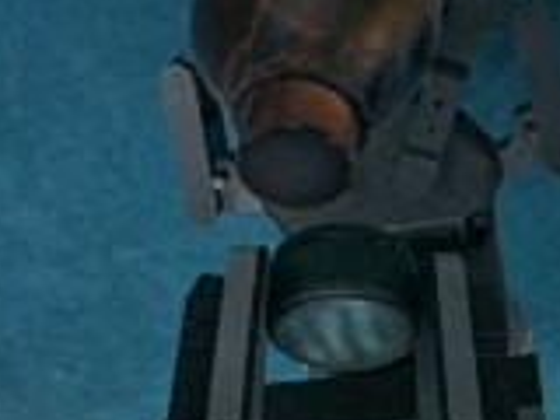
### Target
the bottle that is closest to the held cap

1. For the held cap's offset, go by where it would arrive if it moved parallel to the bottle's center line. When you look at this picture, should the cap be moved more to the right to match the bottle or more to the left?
left
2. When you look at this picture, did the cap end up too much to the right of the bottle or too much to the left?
right
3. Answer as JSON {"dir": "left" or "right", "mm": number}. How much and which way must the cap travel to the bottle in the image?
{"dir": "left", "mm": 11.7}
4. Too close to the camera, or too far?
Too far.
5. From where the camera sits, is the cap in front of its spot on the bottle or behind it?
behind
